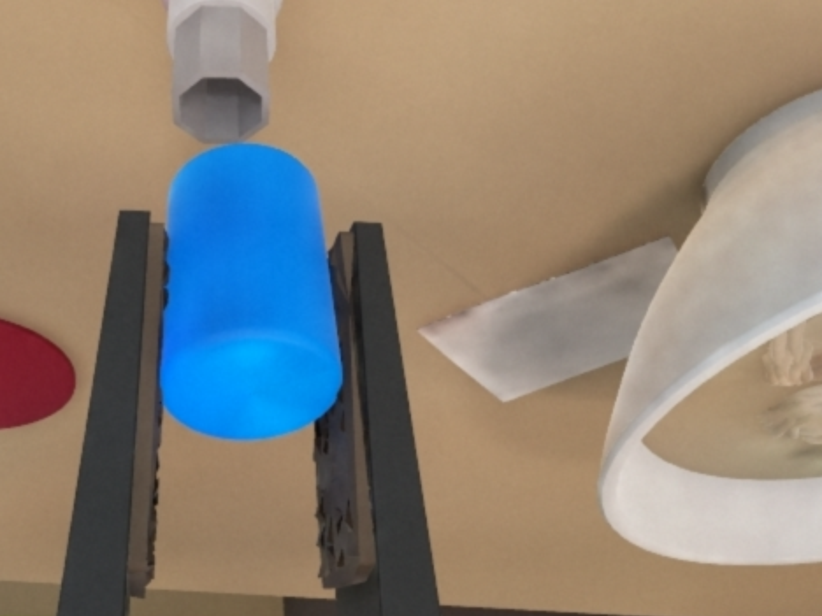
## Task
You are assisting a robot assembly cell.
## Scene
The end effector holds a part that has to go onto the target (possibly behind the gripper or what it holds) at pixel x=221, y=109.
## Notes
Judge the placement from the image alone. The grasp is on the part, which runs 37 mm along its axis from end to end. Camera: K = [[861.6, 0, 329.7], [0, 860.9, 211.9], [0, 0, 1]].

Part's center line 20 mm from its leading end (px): (247, 293)
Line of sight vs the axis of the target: 42.1°
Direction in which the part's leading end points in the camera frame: [-0.10, -0.68, 0.72]
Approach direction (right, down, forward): [-0.08, -0.75, 0.65]
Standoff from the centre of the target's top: 2.56 cm
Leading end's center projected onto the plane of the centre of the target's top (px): (242, 94)
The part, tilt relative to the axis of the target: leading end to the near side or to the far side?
Far side
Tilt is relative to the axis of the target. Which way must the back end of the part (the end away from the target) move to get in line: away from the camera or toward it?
Away from the camera
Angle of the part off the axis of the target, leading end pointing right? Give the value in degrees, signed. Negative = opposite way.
-0.8
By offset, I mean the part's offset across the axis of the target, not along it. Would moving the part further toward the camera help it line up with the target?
No
